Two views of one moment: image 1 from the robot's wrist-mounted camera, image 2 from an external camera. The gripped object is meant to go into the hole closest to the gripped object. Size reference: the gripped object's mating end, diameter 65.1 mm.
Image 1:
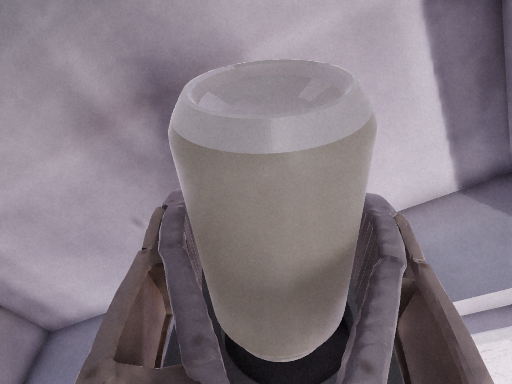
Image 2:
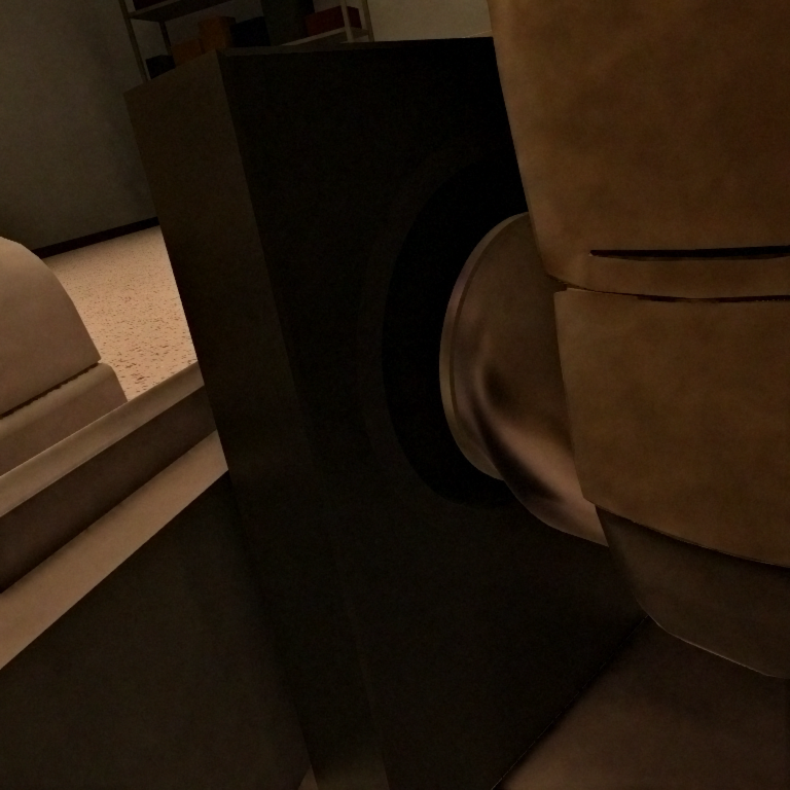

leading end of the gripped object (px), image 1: x=278, y=310
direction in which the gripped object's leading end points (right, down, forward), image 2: [-0.69, -0.15, 0.71]
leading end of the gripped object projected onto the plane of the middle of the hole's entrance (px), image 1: x=278, y=311
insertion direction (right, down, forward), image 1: [0.07, 0.78, 0.62]
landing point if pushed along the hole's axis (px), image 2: x=523, y=348
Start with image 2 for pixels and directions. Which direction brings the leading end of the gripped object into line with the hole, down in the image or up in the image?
up
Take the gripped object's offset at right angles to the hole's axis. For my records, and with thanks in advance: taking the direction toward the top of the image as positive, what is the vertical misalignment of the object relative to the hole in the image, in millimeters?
-2 mm
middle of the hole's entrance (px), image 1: x=285, y=316
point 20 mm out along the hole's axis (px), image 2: x=600, y=346
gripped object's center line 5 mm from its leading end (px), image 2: x=547, y=351
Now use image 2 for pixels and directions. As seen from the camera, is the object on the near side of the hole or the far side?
far
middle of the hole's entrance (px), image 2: x=510, y=338
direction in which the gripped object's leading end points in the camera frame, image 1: [0.07, 0.80, 0.60]
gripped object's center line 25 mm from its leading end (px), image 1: x=277, y=281
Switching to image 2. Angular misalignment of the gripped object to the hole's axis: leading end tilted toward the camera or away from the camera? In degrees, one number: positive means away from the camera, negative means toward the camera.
-1
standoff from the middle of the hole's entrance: 1 mm
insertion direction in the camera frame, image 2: [-0.68, -0.13, 0.72]
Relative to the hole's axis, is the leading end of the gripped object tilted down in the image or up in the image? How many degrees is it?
up, 1°
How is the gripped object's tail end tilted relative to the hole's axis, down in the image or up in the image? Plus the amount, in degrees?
down, 1°
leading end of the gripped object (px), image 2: x=527, y=348
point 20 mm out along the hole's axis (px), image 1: x=285, y=295
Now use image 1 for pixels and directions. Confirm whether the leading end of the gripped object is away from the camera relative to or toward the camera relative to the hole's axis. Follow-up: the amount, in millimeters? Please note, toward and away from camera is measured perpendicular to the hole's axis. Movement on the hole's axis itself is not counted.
away, 3 mm
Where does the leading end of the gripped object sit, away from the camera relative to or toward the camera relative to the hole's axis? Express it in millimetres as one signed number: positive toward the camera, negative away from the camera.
-3
